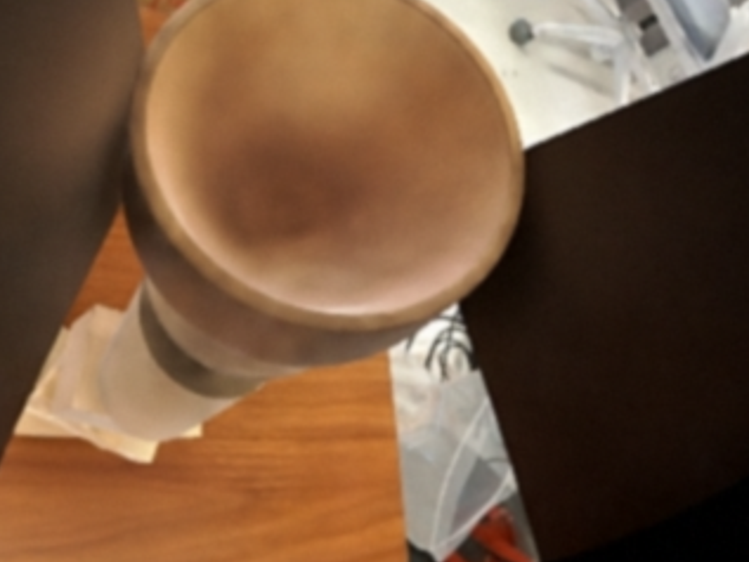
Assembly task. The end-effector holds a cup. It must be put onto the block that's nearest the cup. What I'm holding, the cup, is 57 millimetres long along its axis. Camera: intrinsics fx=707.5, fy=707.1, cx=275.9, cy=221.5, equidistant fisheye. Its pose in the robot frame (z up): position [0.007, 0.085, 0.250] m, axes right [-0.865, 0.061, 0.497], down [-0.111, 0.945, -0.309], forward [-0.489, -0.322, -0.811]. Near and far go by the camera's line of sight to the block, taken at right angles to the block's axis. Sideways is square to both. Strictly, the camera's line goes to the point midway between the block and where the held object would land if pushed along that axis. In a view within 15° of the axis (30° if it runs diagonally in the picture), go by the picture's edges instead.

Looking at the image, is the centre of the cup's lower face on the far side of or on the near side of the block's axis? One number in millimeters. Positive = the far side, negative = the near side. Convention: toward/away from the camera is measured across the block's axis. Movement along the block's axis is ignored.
7.5

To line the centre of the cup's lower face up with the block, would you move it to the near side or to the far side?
Near side

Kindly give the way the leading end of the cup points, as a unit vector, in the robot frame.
[-0.33, 0.01, -0.94]

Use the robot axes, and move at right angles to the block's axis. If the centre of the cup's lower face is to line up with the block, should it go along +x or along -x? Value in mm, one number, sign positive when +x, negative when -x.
4.6

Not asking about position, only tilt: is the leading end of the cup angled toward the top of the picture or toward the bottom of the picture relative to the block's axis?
Down

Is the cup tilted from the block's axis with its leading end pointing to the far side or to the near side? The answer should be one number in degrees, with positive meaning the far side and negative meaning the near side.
17

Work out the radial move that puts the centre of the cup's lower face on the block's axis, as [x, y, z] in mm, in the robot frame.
[4.6, 7.6, 0.0]

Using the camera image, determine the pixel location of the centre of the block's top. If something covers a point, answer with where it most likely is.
(218, 315)

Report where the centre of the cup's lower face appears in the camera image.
(257, 268)

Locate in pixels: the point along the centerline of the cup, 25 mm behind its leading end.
(283, 223)

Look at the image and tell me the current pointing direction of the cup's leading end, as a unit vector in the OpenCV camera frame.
[-0.19, 0.33, 0.92]

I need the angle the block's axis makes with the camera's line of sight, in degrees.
28

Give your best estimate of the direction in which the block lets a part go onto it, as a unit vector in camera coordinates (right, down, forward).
[-0.50, 0.31, 0.81]

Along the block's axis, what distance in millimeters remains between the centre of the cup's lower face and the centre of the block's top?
7.4 mm

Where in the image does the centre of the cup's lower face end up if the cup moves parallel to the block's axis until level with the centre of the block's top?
(238, 278)

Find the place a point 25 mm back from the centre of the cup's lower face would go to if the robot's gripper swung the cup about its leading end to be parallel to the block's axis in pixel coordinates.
(333, 227)
